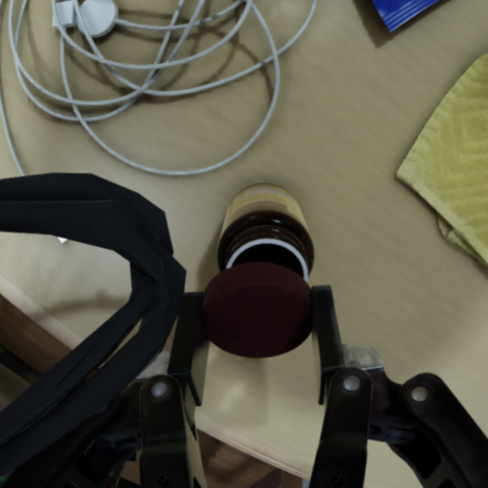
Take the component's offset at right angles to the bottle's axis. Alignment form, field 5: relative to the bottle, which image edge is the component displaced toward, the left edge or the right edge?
Left edge
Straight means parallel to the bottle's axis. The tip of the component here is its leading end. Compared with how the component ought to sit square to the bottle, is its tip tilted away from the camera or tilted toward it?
Toward it
